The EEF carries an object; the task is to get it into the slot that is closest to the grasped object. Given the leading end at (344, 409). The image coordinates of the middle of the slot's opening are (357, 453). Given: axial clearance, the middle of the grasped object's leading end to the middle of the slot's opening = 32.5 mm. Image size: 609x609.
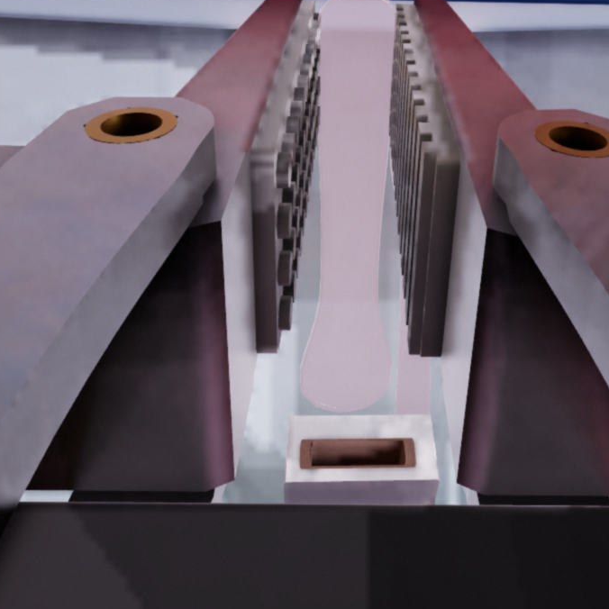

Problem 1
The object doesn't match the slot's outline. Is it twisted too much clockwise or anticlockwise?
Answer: anticlockwise

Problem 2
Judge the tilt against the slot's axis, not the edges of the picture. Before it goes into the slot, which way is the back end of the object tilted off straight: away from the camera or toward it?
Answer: The back end is tilted 5° toward the camera.

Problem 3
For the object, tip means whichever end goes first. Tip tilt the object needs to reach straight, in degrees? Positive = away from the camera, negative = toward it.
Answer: -5°

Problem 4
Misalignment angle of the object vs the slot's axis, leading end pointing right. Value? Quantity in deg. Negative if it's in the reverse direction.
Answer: 1

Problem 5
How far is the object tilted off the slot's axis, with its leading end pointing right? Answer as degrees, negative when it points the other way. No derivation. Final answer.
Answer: 1

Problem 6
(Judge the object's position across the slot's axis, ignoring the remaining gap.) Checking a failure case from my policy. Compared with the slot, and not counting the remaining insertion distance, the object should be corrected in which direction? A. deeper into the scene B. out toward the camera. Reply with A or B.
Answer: A

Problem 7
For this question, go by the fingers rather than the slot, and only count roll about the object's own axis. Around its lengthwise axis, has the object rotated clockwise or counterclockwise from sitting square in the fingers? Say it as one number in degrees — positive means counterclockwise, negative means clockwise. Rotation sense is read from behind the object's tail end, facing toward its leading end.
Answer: 4

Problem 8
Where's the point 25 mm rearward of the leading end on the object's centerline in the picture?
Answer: (346, 355)

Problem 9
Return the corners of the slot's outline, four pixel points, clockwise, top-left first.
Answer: (310, 441), (403, 440), (406, 464), (309, 466)

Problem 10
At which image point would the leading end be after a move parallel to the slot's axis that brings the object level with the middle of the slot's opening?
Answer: (339, 477)
